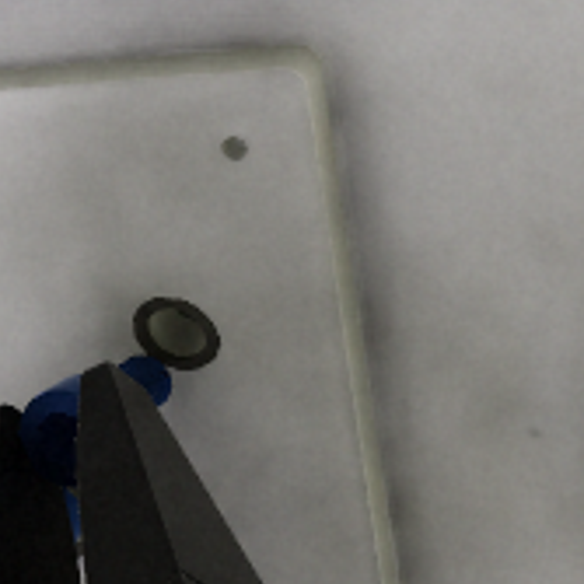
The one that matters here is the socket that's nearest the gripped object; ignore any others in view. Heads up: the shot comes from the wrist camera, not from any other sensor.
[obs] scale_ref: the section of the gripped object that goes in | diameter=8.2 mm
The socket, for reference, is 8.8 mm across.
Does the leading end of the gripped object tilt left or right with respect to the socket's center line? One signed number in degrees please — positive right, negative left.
11
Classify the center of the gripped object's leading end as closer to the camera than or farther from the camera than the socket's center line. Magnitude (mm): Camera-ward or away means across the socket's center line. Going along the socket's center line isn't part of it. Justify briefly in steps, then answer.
Leading end at (146, 381), socket at (175, 334)
Gap along the axis ≈ 2.0 mm
Pushed straight in, it lands at (150, 373)
Its miss has a component of 45.9 px farther from the camera
Scale that way ≈ 5.15 px/mm
Offset = 45.9 / 5.15 = 8.9 mm
So: farther, 8.9 mm
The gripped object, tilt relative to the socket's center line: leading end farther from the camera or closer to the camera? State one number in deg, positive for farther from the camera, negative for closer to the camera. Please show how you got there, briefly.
Leading end at (146, 381)
20 mm back along its center line: (89, 421)
If it were straight, that would be at (96, 470)
The difference has a component of 31.5 px closer to the camera
At about 5.22 px/mm, that's 31.5 / 5.22 = 6.0 mm
Its tail end leans asin(6.0 / 20) = 17° that way, so its leading end points farther from the camera
So: 17
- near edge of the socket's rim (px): (187, 313)
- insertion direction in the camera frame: [0.41, -0.48, 0.78]
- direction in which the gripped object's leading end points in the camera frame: [0.46, -0.13, 0.88]
